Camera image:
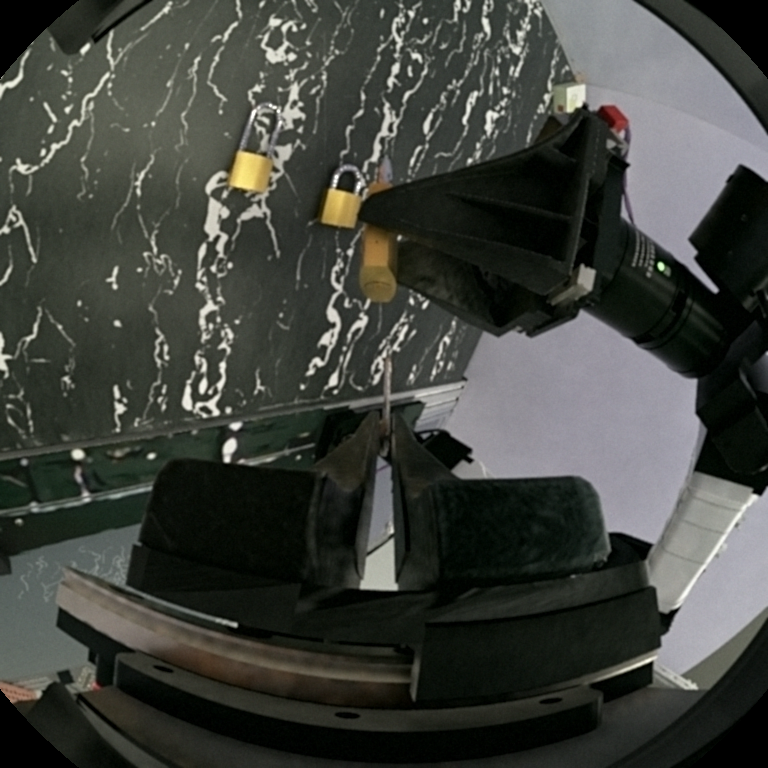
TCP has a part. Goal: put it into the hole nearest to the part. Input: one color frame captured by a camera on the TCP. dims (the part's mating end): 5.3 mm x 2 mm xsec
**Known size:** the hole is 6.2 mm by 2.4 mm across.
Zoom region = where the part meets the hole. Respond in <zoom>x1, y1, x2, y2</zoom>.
<zoom>290, 240, 500, 450</zoom>
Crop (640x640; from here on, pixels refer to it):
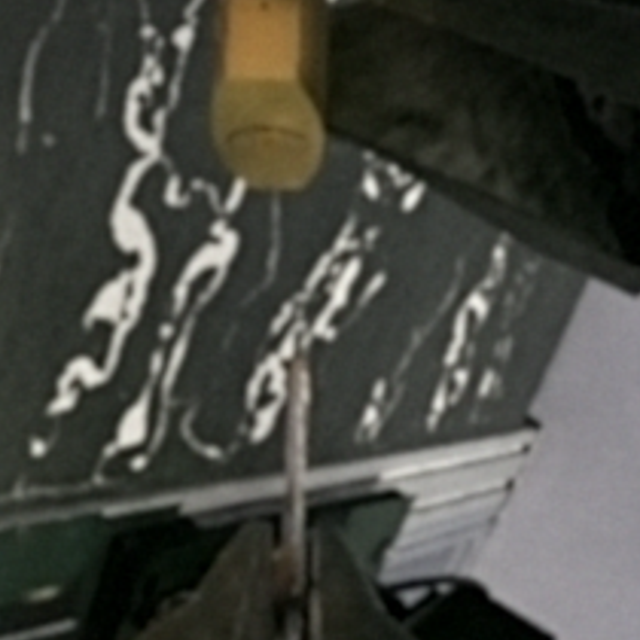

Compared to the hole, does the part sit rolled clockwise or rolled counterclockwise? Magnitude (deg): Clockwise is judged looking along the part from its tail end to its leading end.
Unclear from this view: somewhere between 16° clockwise and 21° counterclockwise. A closer look or another angle would help.

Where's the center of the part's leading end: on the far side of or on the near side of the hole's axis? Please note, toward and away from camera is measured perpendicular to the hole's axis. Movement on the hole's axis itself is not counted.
near side

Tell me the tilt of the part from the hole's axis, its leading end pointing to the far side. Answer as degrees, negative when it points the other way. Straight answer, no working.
-7

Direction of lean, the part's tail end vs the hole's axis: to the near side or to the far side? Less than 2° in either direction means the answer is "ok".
far side

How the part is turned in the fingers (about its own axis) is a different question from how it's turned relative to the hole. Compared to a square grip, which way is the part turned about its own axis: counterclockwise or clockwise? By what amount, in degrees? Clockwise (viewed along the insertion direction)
Can't tell exactly from this view: somewhere between 20° clockwise and 17° counterclockwise. A closer look or another angle would help.

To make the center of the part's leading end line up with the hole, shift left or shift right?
left

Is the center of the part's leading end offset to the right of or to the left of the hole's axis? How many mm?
6.0 mm right

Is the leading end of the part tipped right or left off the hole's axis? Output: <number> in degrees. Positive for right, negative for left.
0
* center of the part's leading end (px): [299, 359]
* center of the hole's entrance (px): [268, 143]
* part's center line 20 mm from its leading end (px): [293, 504]
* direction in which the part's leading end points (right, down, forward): [0.04, -1.00, -0.08]
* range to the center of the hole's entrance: 15.0 cm
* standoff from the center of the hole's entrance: 31.4 mm
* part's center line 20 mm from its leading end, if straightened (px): [292, 505]
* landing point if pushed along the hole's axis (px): [310, 140]
